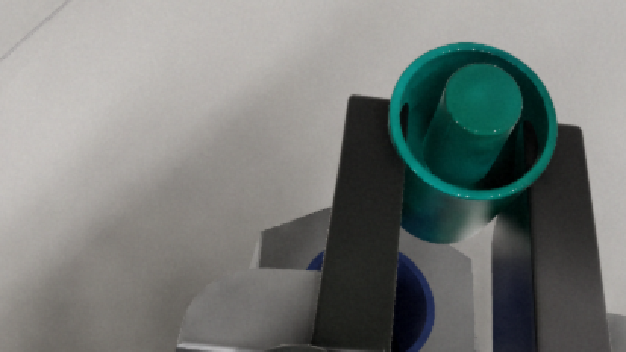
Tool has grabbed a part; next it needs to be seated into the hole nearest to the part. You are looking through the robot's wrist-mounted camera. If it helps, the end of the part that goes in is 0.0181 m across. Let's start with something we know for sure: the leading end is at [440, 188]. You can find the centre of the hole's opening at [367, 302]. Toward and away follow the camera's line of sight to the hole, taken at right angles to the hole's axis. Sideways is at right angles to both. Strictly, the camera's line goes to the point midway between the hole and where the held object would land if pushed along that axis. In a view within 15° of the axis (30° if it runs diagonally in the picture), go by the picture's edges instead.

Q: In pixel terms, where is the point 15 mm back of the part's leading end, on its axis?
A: [461, 143]
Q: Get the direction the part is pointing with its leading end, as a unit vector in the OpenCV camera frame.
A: [-0.16, 0.48, 0.86]
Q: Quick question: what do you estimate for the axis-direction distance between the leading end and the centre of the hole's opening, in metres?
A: 0.0328 m
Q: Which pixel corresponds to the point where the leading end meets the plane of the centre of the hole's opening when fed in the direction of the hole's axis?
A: [379, 305]
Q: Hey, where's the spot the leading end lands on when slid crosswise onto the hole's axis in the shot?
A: [426, 184]
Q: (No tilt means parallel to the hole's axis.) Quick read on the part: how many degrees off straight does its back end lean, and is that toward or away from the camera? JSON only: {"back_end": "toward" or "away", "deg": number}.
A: {"back_end": "toward", "deg": 15}
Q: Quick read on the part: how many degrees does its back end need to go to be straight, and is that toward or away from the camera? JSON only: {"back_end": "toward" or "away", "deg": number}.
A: {"back_end": "away", "deg": 15}
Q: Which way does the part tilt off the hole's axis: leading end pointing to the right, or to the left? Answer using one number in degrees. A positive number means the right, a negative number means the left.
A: 1
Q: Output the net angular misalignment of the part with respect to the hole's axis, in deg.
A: 15 degrees
